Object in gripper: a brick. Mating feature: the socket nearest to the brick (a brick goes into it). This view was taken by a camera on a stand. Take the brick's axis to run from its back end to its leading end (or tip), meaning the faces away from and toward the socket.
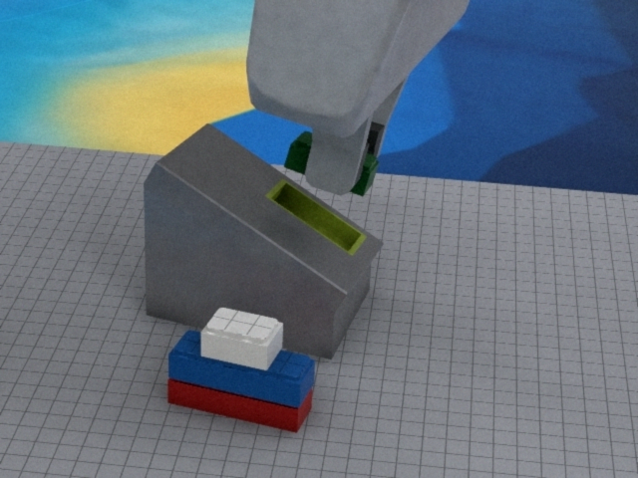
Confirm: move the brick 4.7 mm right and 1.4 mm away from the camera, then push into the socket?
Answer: No. Tilt the brick's back end 14.5 degrees right, pivoting on its leading end. Then make that move, and push it straight in.

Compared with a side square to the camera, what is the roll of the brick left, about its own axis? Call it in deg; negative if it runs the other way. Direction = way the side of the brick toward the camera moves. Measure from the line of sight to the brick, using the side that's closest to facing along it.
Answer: 8.9
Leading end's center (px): (328, 175)
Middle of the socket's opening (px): (316, 216)
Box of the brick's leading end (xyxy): [283, 155, 372, 197]
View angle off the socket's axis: 64.8 degrees
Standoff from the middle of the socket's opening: 17.5 mm
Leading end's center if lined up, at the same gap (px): (339, 181)
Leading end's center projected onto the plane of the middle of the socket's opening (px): (305, 211)
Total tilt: 14.6 degrees
